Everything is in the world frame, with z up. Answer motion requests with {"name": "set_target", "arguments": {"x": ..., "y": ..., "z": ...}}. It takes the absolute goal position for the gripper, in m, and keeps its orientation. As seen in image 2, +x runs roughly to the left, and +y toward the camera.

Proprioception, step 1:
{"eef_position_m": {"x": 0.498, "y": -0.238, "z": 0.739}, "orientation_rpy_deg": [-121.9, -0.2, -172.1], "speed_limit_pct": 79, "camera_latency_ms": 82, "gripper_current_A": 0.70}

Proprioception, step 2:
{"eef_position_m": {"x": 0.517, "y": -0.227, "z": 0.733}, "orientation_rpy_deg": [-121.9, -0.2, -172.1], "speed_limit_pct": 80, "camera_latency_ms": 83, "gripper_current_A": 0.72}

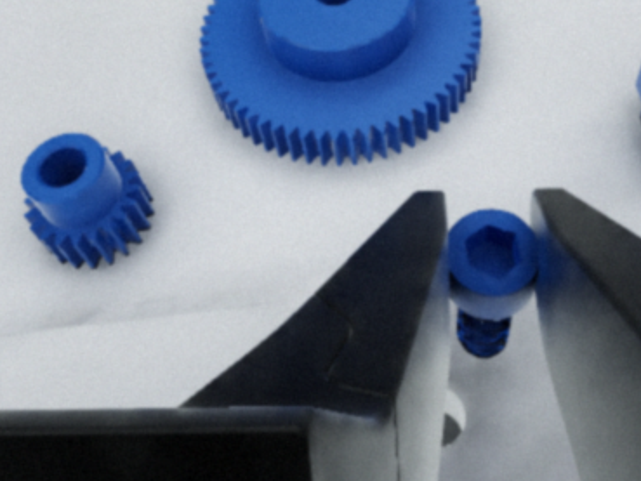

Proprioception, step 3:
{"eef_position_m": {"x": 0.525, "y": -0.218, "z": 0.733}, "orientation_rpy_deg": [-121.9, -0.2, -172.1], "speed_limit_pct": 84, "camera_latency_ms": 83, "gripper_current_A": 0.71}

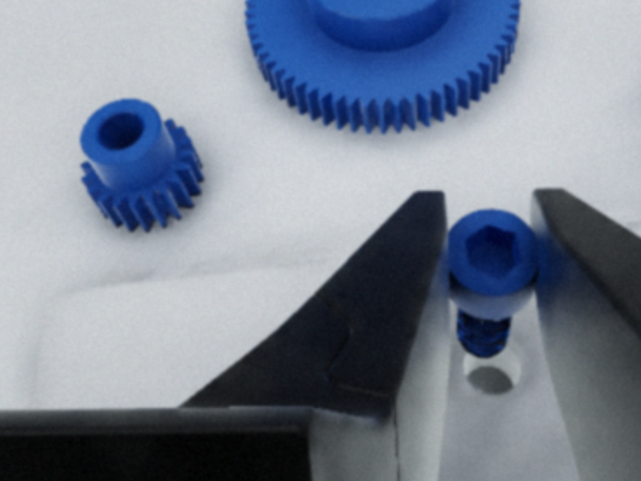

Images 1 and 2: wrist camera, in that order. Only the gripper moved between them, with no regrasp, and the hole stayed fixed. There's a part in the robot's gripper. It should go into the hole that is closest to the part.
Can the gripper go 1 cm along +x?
{"name": "set_target", "arguments": {"x": 0.535, "y": -0.218, "z": 0.733}}
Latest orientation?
[-121.9, -0.2, -172.1]
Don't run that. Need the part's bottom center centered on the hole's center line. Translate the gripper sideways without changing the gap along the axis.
{"name": "set_target", "arguments": {"x": 0.523, "y": -0.216, "z": 0.733}}
